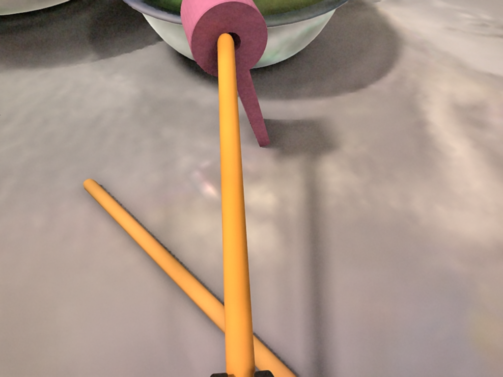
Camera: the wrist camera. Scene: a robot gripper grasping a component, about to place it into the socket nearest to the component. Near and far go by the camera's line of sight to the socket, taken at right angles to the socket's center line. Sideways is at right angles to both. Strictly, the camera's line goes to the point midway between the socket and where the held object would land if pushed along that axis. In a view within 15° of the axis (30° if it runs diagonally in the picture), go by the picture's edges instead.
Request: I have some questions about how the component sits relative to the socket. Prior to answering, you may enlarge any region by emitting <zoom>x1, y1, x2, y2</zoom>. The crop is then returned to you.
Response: <zoom>200, 10, 300, 110</zoom>
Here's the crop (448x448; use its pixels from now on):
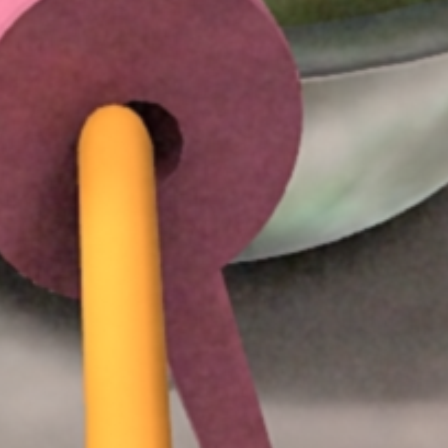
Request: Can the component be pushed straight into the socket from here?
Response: No. Swing the component's tail end 16° right and 8° closer to the camera, pivoting on its leading end. Move the component 1.0 mm right and 3.7 mm farther from the camera. Then guide it straight in.
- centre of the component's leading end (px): [114, 129]
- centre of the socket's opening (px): [135, 149]
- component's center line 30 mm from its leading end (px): [126, 401]
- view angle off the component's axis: 41°
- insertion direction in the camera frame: [-0.28, -0.78, 0.56]
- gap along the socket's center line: 1.7 mm
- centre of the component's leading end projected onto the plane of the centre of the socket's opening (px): [110, 120]
